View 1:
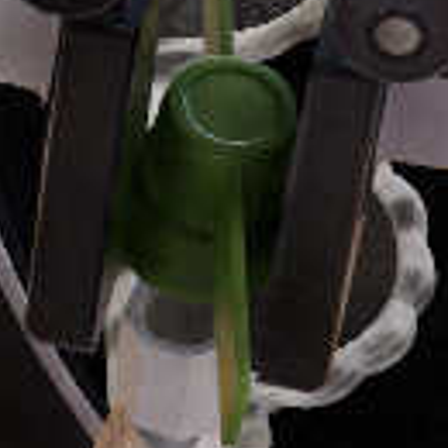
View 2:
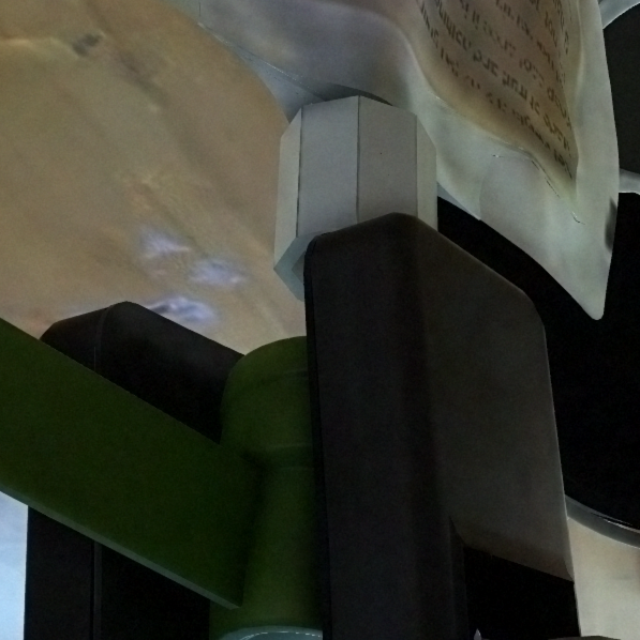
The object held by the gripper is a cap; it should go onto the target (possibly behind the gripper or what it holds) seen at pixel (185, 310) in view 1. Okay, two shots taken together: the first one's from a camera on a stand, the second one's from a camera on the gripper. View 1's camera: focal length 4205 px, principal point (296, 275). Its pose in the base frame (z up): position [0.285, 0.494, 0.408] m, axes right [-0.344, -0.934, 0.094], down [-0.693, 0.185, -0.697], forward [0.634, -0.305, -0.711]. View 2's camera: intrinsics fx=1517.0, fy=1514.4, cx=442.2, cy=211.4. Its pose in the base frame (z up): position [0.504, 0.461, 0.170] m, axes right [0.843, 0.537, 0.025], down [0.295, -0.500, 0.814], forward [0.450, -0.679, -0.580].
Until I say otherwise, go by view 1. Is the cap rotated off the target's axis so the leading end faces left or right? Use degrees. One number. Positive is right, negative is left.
-6
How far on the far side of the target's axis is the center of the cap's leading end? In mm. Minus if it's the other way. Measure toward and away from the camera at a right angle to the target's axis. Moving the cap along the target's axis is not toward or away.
0.4
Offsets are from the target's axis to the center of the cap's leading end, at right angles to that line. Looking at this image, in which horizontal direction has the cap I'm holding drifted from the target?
To the right.
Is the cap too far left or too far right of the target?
right
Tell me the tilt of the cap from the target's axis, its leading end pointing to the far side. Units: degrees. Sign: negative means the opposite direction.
7
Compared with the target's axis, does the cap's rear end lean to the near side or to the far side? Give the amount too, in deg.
Near side, 7°
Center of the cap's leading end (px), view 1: (200, 232)
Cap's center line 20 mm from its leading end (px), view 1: (235, 105)
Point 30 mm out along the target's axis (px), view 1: (208, 91)
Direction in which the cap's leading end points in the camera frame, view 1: [-0.18, 0.59, 0.79]
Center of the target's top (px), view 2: (356, 270)
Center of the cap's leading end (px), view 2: (351, 399)
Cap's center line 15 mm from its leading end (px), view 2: (314, 591)
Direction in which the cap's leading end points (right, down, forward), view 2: [0.12, -0.78, 0.61]
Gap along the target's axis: 10.8 mm
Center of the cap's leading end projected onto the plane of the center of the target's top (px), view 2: (352, 275)
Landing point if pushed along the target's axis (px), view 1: (191, 308)
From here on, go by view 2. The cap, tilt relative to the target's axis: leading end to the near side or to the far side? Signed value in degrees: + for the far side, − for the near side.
2
